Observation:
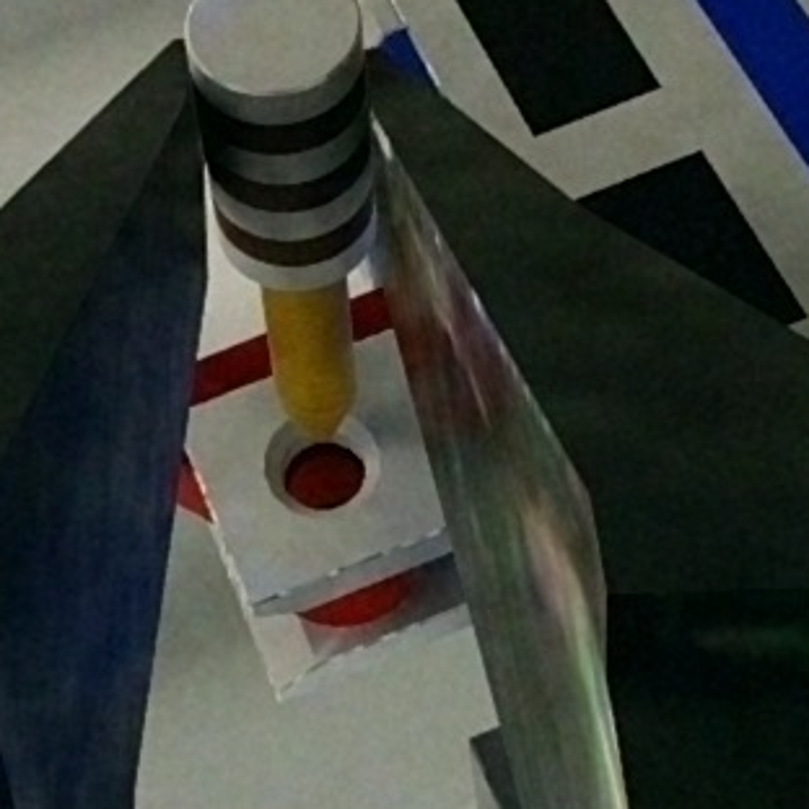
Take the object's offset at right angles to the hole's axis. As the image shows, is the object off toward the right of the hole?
Yes
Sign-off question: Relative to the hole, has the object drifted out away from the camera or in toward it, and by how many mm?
Out away from the camera, 2.6 mm
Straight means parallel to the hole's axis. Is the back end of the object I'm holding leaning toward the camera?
No.
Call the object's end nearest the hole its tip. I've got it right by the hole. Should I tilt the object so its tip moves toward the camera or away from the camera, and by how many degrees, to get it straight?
Tip away from the camera, 3°
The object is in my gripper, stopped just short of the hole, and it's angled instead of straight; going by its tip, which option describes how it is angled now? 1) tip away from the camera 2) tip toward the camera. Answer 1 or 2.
2
